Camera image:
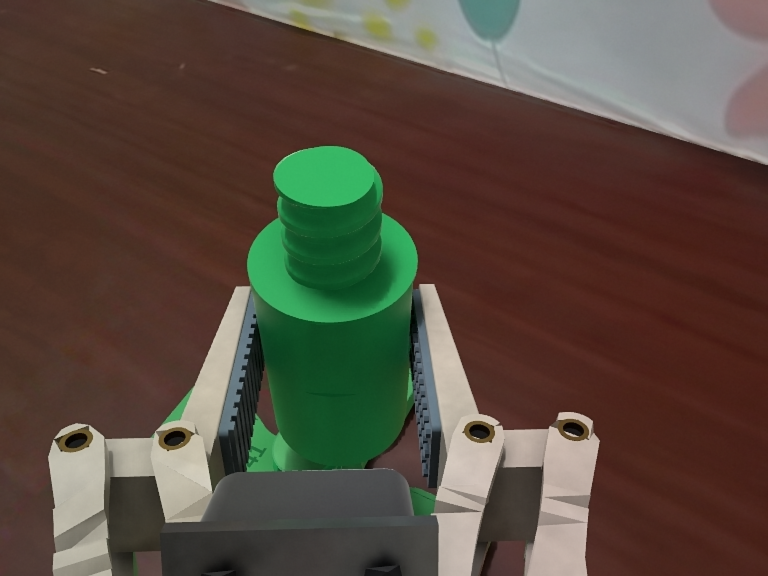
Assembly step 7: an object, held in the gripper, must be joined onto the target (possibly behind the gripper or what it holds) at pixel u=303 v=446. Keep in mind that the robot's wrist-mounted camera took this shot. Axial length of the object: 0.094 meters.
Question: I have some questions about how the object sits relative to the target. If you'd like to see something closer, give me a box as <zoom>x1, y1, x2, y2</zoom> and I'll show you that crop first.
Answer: <zoom>160, 226, 510, 576</zoom>
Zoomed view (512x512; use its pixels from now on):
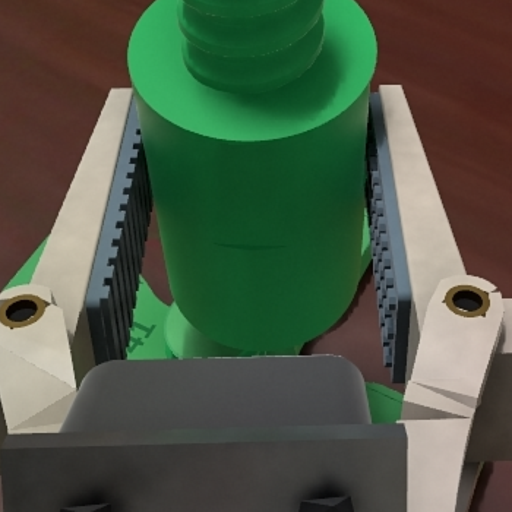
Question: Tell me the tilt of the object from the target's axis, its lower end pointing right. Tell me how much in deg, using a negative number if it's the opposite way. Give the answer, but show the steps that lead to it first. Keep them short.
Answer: Lower end at (264, 263)
50 mm back along its center line: (256, 112)
If it were straight, that would be at (249, 112)
The difference has a component of 7.3 px right
At about 5.5 px/mm, that's 7.3 / 5.5 = 1.3 mm
Its top leans asin(1.3 / 50) = 1° that way, so its lower end points left
So: -1
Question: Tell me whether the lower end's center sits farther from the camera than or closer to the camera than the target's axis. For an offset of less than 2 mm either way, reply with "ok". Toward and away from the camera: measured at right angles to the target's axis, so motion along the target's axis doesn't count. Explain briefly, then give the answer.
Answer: Lower end at (264, 263), target at (210, 322)
Gap along the axis ≈ 19.2 mm
Pushed straight on, it lands at (269, 309)
Its miss has a component of 3.1 px farther from the camera
Scale that way ≈ 3.78 px/mm
Offset = 3.1 / 3.78 = 0.8 mm
So: ok
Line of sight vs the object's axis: 33°
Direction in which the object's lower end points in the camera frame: [-0.02, 0.68, 0.73]
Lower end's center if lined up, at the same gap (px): (201, 277)
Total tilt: 2°
